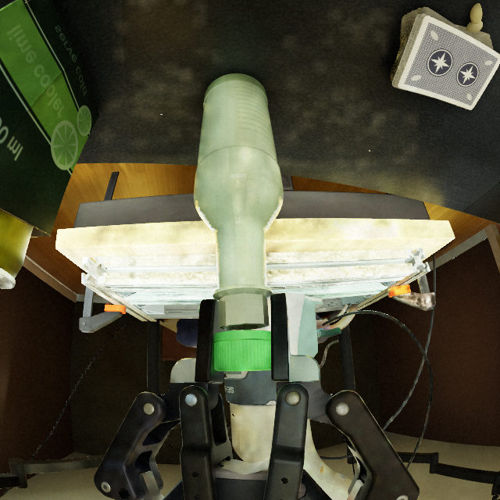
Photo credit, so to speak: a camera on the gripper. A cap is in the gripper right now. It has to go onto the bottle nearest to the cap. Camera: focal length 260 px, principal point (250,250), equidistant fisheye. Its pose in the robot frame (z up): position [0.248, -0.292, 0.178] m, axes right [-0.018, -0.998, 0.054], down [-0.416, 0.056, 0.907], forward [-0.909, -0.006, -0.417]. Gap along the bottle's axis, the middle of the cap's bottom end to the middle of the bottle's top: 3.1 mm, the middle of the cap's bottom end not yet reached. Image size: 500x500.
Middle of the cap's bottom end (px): (244,334)
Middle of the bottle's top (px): (244,327)
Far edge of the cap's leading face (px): (244,338)
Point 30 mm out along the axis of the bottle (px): (248,397)
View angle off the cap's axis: 82°
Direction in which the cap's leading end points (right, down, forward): [-0.03, -0.89, 0.45]
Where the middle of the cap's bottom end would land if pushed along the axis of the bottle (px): (244,327)
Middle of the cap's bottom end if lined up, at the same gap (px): (244,334)
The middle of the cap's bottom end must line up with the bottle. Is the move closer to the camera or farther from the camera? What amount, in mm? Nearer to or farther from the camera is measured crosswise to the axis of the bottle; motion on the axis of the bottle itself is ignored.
Hard to tell from this view: probably between 13.0 mm closer and 1.0 mm farther. I'd look again from closer, or from another side.
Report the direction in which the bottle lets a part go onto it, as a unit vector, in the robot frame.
[0.00, 0.00, -1.00]
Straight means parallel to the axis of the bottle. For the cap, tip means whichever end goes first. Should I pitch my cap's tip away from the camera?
No.
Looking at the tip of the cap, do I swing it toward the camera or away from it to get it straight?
Toward
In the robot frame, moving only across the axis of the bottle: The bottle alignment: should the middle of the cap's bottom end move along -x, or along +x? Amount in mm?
Hard to tell from this view: probably between 7.0 mm -x and 6.0 mm +x. A closer look or another angle would help.
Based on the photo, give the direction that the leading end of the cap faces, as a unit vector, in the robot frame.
[-0.04, -0.03, -1.00]
